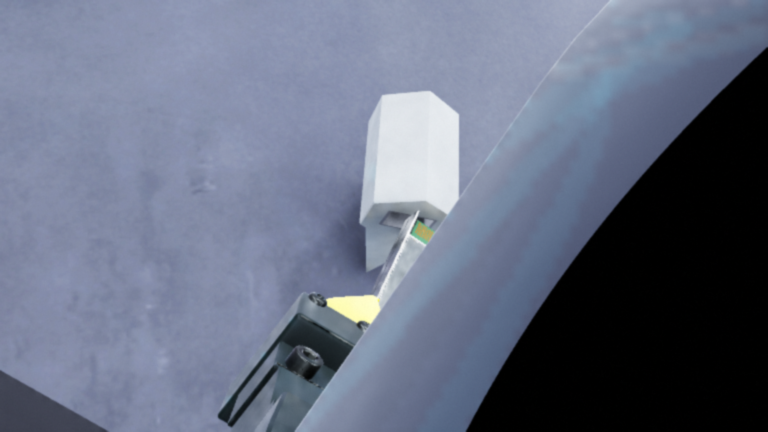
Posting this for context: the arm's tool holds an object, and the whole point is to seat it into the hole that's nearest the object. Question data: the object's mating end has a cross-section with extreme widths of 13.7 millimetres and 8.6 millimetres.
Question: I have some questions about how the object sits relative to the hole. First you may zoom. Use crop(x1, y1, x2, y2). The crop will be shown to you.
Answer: crop(350, 110, 530, 290)
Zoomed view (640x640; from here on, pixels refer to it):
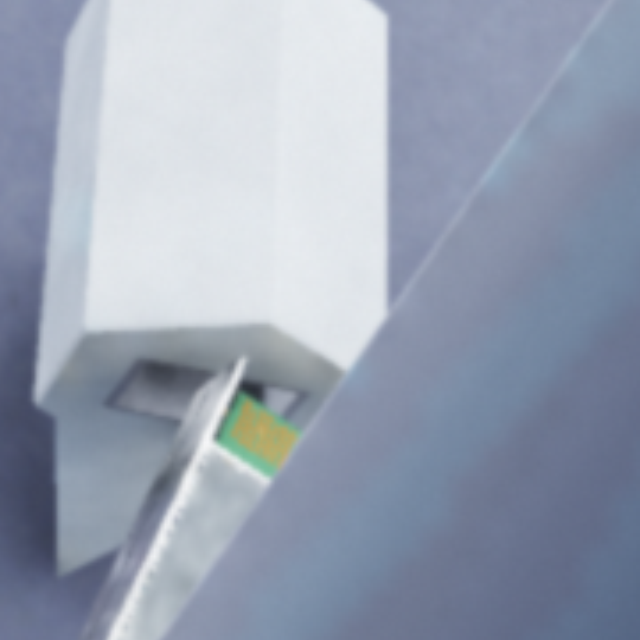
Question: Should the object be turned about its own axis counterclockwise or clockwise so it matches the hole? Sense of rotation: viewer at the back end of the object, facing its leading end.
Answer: Counterclockwise
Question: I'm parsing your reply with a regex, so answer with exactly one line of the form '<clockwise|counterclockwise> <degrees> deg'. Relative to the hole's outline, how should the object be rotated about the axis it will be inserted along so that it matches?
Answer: counterclockwise 7 deg
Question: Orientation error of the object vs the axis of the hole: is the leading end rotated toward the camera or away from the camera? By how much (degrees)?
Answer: Away, 10 deg
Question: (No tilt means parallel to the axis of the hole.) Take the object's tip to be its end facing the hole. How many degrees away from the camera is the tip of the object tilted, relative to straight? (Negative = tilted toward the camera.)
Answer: 10°
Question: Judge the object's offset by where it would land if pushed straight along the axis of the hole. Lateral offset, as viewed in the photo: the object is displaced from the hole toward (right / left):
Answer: Right
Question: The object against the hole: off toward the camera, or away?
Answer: toward the camera
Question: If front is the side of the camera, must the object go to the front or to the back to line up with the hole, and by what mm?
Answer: To the back, 6 mm.
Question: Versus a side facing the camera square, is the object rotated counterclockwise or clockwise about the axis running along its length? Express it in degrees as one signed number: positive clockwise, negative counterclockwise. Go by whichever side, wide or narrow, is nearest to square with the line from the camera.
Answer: 17
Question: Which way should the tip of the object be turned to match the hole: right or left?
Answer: Left
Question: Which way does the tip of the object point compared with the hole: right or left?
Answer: Right
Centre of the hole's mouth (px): (206, 399)
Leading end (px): (283, 408)
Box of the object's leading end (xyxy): [199, 347, 370, 466]
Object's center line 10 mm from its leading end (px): (244, 496)
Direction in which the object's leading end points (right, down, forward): [0.38, -0.75, 0.55]
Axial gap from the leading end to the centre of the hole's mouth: 3 mm
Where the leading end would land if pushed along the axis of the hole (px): (284, 375)
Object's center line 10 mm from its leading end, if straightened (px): (280, 512)
